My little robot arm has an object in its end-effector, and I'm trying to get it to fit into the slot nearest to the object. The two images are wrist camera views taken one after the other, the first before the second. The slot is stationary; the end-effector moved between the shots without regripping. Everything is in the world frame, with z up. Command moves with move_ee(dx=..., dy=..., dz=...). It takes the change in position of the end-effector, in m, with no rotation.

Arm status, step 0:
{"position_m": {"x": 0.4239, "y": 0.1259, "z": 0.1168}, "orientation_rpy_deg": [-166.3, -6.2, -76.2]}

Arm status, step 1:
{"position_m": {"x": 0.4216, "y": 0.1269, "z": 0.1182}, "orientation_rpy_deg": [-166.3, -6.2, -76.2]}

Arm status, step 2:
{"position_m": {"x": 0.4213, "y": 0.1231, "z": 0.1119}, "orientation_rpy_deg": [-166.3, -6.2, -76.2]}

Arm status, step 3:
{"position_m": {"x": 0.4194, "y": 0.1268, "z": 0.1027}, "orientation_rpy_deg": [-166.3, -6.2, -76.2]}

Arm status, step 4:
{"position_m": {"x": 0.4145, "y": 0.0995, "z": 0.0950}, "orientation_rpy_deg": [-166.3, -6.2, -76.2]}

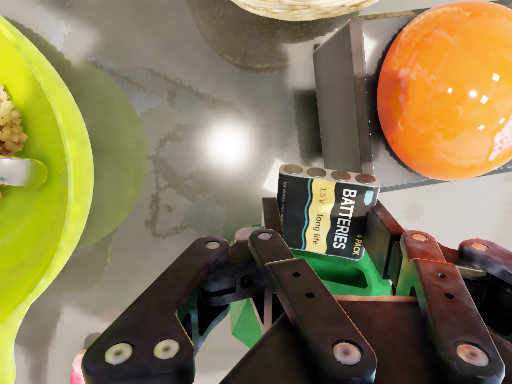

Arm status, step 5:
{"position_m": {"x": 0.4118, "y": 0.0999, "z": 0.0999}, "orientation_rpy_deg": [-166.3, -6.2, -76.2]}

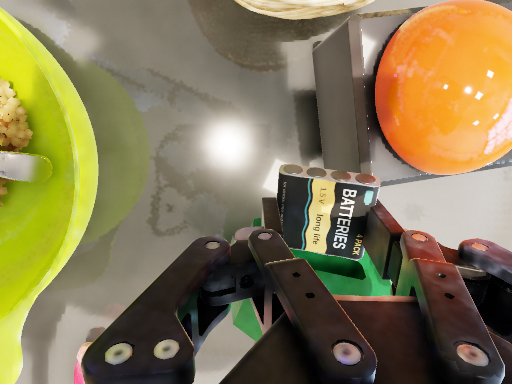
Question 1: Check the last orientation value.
[-166.3, -6.2, -76.2]
